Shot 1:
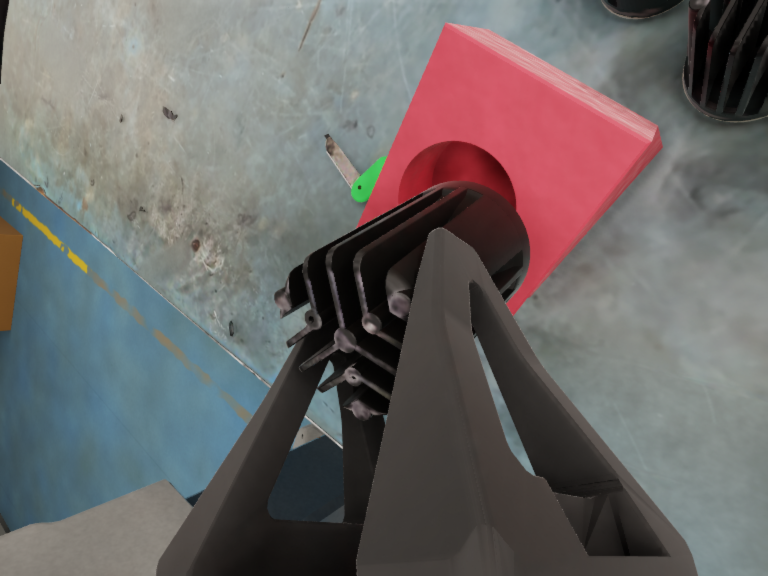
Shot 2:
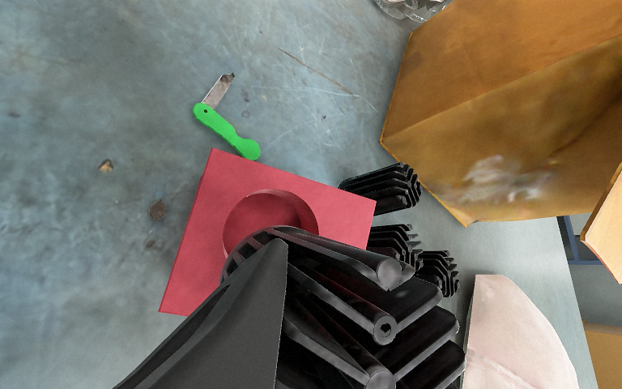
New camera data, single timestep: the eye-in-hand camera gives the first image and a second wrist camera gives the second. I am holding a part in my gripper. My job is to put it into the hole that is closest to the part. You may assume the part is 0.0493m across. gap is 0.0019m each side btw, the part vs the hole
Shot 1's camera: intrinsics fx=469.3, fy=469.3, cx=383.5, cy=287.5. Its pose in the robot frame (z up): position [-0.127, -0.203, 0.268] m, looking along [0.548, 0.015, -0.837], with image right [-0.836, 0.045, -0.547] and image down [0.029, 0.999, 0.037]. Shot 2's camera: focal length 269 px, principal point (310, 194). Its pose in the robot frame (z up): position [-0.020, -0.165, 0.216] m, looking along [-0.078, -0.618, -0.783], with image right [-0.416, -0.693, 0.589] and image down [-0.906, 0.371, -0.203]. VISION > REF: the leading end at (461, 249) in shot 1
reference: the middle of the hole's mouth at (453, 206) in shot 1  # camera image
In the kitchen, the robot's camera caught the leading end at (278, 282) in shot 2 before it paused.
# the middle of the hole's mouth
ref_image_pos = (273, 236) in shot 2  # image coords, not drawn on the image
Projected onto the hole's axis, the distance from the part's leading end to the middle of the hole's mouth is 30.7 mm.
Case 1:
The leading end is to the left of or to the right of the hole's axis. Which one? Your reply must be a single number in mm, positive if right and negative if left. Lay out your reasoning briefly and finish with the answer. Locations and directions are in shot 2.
Leading end at (278, 282), hole at (273, 236)
Gap along the axis ≈ 30.7 mm
Pushed straight in, it lands at (267, 268)
Its miss has a component of 5.7 px left
Scale that way ≈ 1.84 px/mm
Offset = 5.7 / 1.84 = 3.1 mm
So: -3.1
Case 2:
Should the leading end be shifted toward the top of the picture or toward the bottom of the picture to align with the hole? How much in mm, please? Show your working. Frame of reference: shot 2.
Leading end at (278, 282), hole at (273, 236)
Gap along the axis ≈ 30.7 mm
Pushed straight in, it lands at (267, 268)
Its miss has a component of 31.4 px toward the bottom of the picture
Scale that way ≈ 1.86 px/mm
Offset = 31.4 / 1.86 = 16.9 mm
So: up, 16.9 mm
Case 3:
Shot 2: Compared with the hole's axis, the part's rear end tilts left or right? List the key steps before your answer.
Leading end at (278, 282)
50 mm back along its center line: (323, 329)
If it were straight, that would be at (318, 330)
The difference has a component of 5.1 px right
At about 3.69 px/mm, that's 5.1 / 3.69 = 1.4 mm
Its rear end leans asin(1.4 / 50) = 2° that way, so its leading end points left
So: right
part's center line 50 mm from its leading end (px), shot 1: (395, 301)
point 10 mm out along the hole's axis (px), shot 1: (444, 212)
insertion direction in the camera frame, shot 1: [0.50, -0.38, 0.78]
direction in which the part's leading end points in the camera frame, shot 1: [0.50, -0.35, 0.79]
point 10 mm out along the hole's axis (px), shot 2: (277, 238)
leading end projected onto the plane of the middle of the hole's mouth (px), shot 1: (488, 226)
